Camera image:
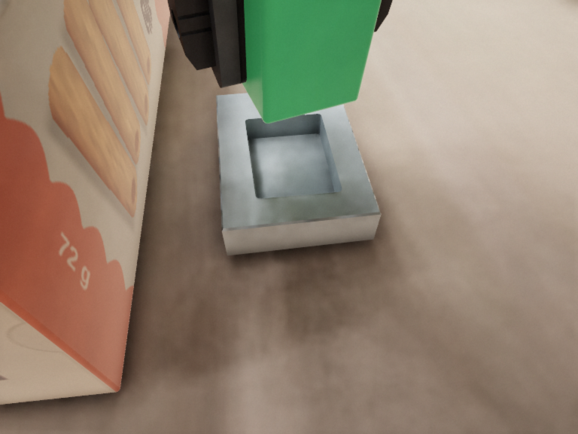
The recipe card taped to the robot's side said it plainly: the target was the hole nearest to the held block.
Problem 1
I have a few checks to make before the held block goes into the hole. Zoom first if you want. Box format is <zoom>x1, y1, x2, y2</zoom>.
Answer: <zoom>120, 20, 430, 330</zoom>
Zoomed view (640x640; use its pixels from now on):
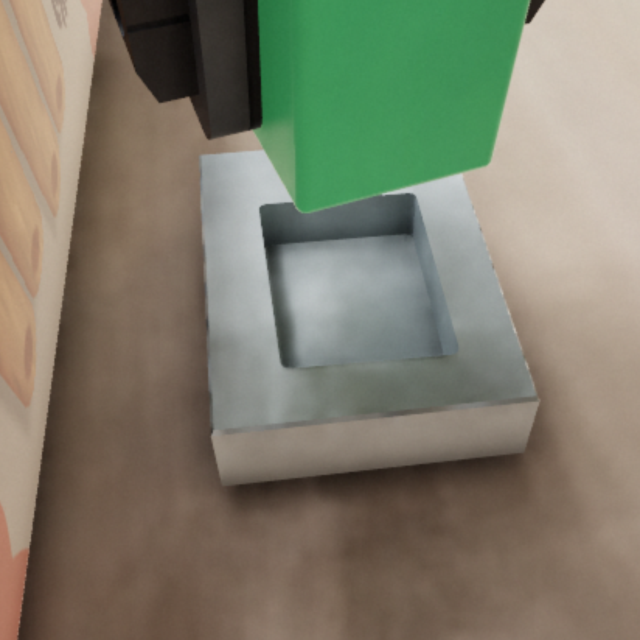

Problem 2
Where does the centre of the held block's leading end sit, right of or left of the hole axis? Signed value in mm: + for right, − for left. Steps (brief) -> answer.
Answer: Lower end at (339, 102), hole at (352, 273)
Gap along the axis ≈ 33.5 mm
Pushed straight in, it lands at (340, 276)
Its miss has a component of 11.7 px left
Scale that way ≈ 5.81 px/mm
Offset = 11.7 / 5.81 = 2.0 mm
Answer: -2.0

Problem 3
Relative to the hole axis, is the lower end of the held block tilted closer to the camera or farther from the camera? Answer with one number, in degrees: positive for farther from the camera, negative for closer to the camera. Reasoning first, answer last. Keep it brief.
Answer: Lower end at (339, 102)
10 mm back along its center line: (341, 37)
If it were straight, that would be at (339, 33)
The difference has a component of 3.7 px closer to the camera
At about 4.12 px/mm, that's 3.7 / 4.12 = 0.9 mm
Its upper end leans asin(0.9 / 10) = 5° that way, so its lower end points farther from the camera
Answer: 5

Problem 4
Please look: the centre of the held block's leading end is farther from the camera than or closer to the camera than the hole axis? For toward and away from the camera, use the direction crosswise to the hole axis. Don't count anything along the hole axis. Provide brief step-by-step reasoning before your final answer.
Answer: Lower end at (339, 102), hole at (352, 273)
Gap along the axis ≈ 33.5 mm
Pushed straight in, it lands at (340, 276)
Its miss has a component of 2.9 px closer to the camera
Scale that way ≈ 4.11 px/mm
Offset = 2.9 / 4.11 = 0.7 mm
Answer: closer

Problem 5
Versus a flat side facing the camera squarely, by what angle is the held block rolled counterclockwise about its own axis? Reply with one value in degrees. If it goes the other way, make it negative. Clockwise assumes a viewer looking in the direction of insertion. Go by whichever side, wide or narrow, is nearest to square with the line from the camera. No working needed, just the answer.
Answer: 24

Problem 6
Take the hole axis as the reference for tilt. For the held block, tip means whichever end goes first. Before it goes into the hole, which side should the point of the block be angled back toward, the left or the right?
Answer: It should be angled back toward the right.

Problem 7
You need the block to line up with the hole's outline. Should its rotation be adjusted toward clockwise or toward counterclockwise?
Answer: It should be adjusted toward clockwise.

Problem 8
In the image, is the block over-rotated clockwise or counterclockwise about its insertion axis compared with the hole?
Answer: counterclockwise
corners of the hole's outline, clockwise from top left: (259, 204), (415, 191), (460, 353), (276, 372)
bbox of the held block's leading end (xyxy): [199, 3, 494, 225]
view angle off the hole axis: 46 degrees
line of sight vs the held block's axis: 52 degrees
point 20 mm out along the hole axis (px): (353, 178)
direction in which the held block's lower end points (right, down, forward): [-0.04, 0.53, 0.85]
